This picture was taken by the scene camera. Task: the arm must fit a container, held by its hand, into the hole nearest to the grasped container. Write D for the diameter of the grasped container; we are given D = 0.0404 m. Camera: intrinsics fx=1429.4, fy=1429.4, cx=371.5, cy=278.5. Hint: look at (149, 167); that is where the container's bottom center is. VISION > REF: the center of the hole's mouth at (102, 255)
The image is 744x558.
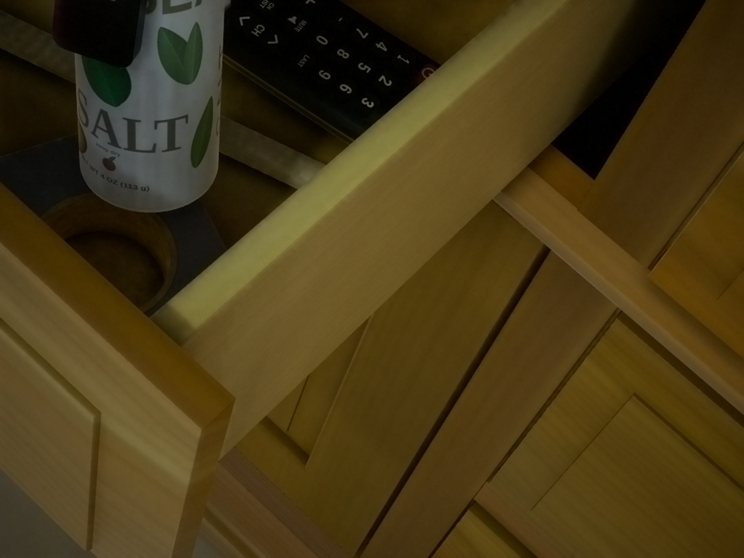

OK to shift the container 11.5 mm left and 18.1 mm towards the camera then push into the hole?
Not yet. Swing the container's back end 5° right and 14° towards the camera, pivoting on its bottom. Then make that move, and push it straight in.
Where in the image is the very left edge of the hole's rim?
(33, 249)
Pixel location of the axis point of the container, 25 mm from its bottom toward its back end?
(149, 103)
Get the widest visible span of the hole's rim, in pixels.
137
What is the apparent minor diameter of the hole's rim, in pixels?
117
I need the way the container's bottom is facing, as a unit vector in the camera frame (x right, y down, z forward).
[-0.11, 0.68, 0.73]
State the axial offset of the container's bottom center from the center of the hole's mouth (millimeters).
23.8
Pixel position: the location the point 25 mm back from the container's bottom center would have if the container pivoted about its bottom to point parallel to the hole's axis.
(155, 120)
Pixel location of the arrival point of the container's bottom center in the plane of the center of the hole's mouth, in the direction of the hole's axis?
(144, 208)
